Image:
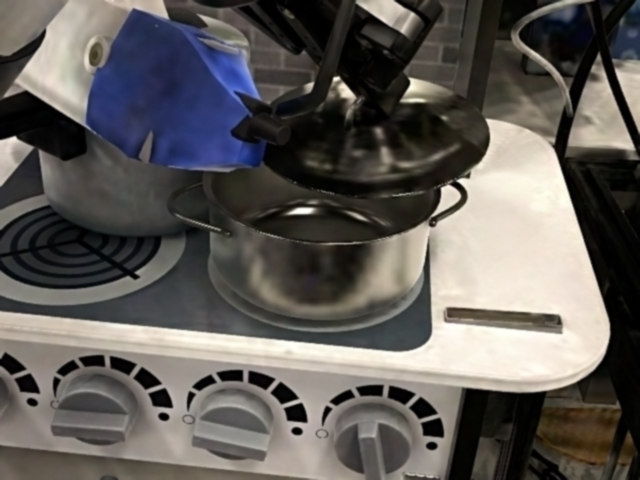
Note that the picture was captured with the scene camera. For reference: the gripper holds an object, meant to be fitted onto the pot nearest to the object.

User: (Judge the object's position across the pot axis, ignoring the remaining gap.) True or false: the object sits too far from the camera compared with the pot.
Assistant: True
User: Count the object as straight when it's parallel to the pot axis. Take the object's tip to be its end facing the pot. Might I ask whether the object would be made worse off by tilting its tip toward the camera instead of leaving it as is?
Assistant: No
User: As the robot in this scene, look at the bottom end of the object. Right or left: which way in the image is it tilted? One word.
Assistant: right
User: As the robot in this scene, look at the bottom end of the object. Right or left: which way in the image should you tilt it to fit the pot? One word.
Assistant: left
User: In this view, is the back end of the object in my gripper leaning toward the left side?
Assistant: Yes
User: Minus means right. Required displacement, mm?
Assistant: 22.4 mm
